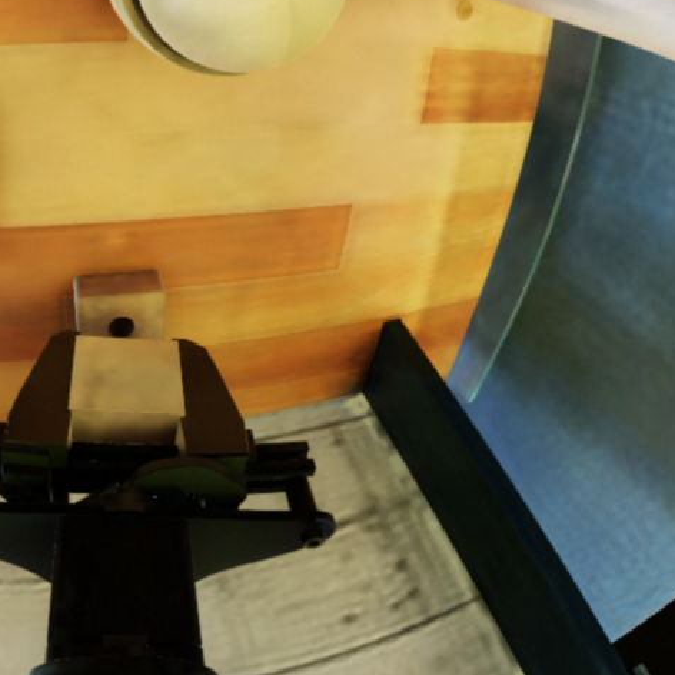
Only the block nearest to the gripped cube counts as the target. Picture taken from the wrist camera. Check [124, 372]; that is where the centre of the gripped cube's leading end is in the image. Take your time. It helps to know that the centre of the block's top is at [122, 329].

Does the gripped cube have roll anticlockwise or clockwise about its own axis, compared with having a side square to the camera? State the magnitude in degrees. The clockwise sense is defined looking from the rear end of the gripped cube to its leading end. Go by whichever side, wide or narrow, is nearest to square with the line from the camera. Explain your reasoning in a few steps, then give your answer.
Across its leading end, its midline runs from [75, 369] to [172, 374]
Square to the camera, that would run from [75, 370] to [172, 372]
So it's rolled about 3° clockwise
Answer: 3 degrees clockwise

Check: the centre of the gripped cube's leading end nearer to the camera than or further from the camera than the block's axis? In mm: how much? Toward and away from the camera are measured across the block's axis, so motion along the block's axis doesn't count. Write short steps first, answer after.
Leading end at [124, 372], block at [122, 329]
Gap along the axis ≈ 23.2 mm
Pushed straight on, it lands at [115, 324]
Its miss has a component of 6.5 px nearer to the camera
Scale that way ≈ 2.21 px/mm
Offset = 6.5 / 2.21 = 2.9 mm
Answer: 2.9 mm nearer

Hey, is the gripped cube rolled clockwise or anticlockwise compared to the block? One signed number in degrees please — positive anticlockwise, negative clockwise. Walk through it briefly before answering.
Across its leading end, its midline runs from [75, 369] to [172, 374]
Matched to the block, that would run from [75, 371] to [172, 371]
So it's rolled about 4° clockwise
Answer: -4

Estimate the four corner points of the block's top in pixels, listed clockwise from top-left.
[75, 299], [167, 291], [164, 356], [80, 363]

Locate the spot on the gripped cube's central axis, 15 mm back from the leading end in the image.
[123, 408]

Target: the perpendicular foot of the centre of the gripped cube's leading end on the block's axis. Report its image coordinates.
[132, 377]

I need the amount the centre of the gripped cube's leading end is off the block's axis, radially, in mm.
3.6
